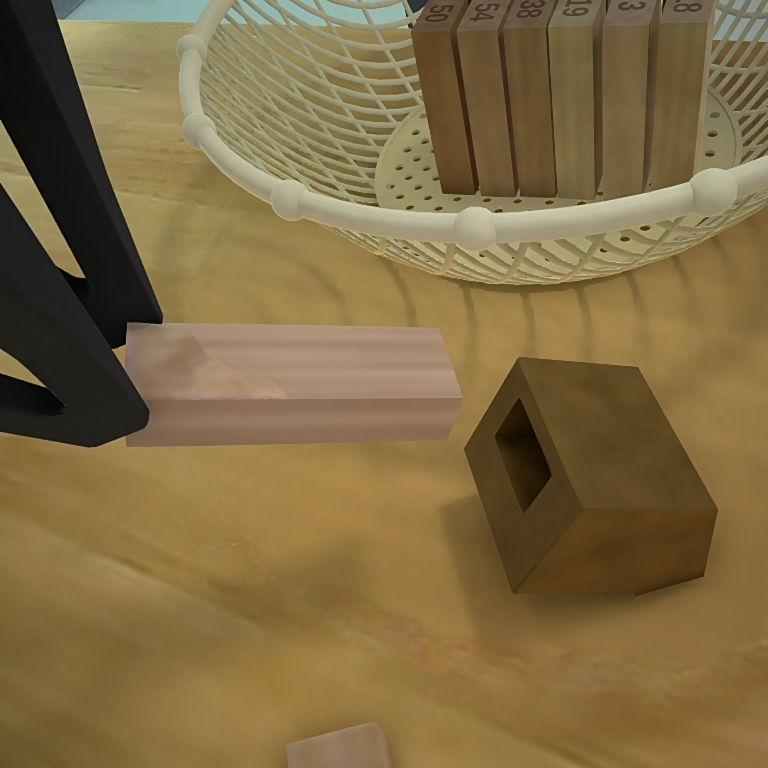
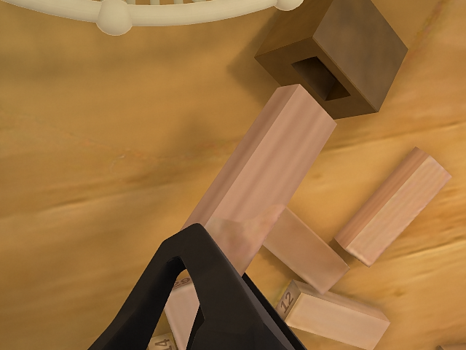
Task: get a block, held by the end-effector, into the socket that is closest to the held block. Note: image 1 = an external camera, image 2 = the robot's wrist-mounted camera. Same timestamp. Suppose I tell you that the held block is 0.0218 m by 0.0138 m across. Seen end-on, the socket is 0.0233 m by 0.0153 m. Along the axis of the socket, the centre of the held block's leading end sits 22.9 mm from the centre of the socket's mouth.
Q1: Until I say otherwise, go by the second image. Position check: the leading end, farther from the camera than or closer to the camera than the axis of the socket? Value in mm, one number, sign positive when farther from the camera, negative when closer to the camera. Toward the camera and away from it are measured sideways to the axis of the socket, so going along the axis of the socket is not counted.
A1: -16

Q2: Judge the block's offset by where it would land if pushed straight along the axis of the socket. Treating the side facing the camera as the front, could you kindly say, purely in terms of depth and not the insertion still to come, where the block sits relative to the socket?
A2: In front of it

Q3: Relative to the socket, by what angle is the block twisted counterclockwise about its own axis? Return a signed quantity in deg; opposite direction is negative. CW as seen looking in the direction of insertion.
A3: +1

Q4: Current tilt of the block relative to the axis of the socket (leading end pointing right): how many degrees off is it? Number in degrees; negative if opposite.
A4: +4

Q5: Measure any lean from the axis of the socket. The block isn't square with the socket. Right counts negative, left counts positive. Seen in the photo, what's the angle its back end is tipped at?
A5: 4°

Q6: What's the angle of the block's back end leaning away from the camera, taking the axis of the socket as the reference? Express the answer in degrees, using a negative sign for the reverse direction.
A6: +5

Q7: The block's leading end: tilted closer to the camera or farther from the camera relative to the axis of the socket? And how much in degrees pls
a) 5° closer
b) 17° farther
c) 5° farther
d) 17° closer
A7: a

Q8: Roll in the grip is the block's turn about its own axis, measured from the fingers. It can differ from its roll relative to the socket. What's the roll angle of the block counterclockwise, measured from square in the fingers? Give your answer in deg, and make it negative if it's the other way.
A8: +8

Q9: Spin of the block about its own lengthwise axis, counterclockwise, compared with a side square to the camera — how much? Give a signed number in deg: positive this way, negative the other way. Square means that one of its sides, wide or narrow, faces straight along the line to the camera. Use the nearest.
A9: -29

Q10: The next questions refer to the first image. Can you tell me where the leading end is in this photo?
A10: (443, 383)

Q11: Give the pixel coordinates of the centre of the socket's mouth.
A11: (521, 454)

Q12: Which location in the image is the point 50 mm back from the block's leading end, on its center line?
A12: (209, 383)

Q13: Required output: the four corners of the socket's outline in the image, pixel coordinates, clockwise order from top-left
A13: (519, 395), (552, 475), (523, 515), (494, 436)

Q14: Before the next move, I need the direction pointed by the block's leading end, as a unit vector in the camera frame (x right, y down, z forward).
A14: [0.96, 0.00, 0.27]

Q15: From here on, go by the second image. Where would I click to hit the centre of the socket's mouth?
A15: (320, 79)

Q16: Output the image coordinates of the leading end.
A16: (307, 105)

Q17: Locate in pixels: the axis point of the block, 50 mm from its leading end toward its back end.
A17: (232, 220)

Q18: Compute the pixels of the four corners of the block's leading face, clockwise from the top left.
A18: (277, 87), (300, 83), (337, 123), (314, 125)

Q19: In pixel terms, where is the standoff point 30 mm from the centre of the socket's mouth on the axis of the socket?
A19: (288, 138)

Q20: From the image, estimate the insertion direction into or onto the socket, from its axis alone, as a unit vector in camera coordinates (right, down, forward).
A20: [0.46, -0.81, 0.36]

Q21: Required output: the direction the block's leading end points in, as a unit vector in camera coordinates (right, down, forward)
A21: [0.54, -0.80, 0.28]

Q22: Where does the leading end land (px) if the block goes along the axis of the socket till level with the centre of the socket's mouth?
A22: (332, 58)

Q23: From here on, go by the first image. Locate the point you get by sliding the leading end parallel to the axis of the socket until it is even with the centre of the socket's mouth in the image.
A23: (534, 389)

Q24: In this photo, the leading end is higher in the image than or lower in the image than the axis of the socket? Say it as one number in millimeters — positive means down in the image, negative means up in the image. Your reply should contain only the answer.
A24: -15

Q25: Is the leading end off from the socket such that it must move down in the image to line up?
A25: yes
